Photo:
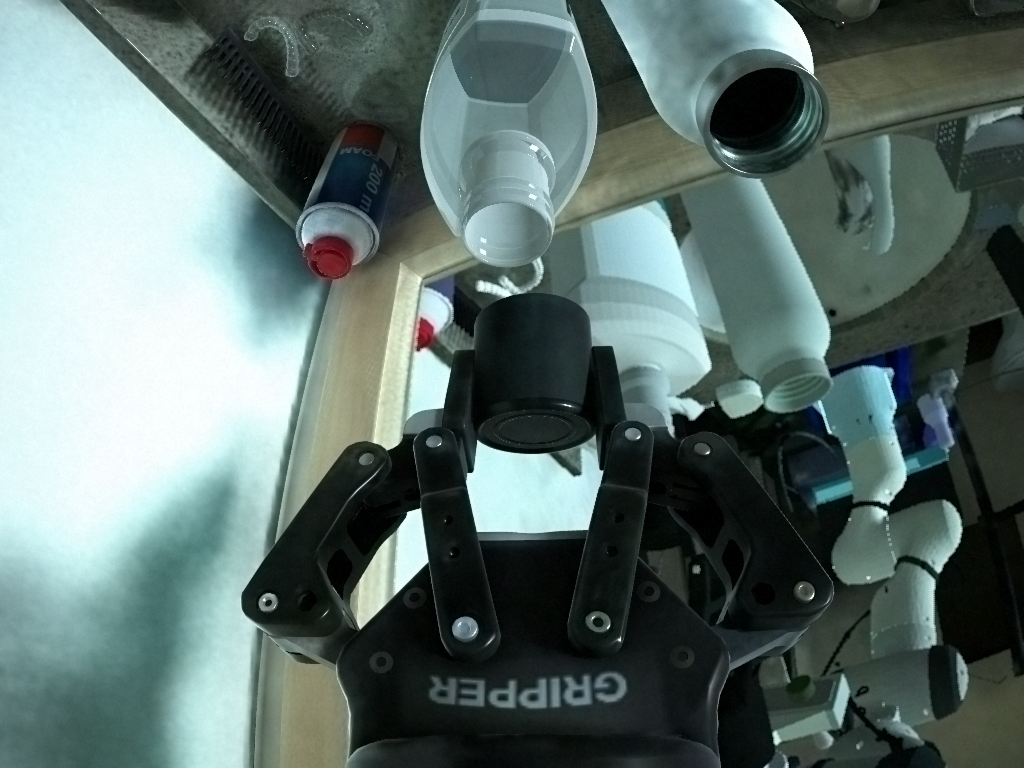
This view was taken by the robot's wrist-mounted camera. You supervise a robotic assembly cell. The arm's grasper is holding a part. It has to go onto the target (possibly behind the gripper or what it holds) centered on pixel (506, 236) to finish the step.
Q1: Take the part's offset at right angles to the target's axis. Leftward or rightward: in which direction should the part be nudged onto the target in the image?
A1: Leftward
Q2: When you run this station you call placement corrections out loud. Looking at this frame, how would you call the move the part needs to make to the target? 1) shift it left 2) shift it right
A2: 1
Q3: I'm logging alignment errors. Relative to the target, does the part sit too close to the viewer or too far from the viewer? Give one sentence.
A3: It sits too far from the viewer.
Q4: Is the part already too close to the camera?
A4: No
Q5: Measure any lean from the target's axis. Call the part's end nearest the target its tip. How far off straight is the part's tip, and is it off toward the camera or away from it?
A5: 5°, toward the camera
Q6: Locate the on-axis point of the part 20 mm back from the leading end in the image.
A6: (533, 376)
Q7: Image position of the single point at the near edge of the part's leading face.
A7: (532, 291)
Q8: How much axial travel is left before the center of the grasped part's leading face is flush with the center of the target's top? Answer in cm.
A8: 3.27 cm
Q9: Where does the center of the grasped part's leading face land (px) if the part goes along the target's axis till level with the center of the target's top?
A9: (529, 262)
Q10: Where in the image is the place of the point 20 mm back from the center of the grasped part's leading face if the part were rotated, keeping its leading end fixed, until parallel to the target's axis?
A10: (534, 373)
